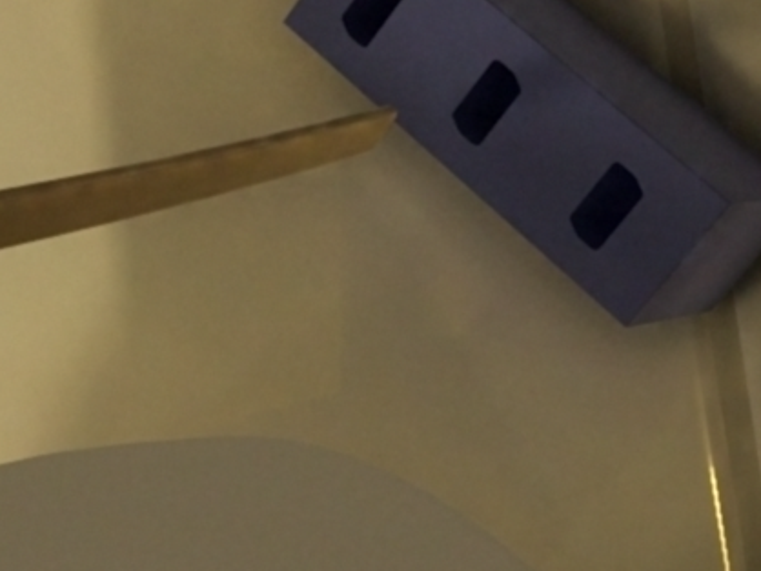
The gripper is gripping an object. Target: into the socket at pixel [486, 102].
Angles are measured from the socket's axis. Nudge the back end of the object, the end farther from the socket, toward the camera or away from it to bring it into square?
Away from it
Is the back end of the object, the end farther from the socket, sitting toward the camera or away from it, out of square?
Toward the camera
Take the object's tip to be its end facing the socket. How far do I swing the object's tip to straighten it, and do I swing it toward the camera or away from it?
5°, toward the camera
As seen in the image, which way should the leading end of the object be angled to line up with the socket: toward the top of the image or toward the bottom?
bottom
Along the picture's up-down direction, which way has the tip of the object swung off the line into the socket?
Upward
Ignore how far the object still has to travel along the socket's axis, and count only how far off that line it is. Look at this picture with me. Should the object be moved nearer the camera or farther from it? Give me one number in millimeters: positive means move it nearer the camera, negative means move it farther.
+6 mm
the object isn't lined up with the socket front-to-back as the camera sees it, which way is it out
back, away from the camera
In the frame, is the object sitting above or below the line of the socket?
Below
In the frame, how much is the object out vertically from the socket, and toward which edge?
3 mm, toward the bottom edge
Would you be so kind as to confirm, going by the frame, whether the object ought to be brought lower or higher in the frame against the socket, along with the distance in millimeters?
Higher, 3 mm
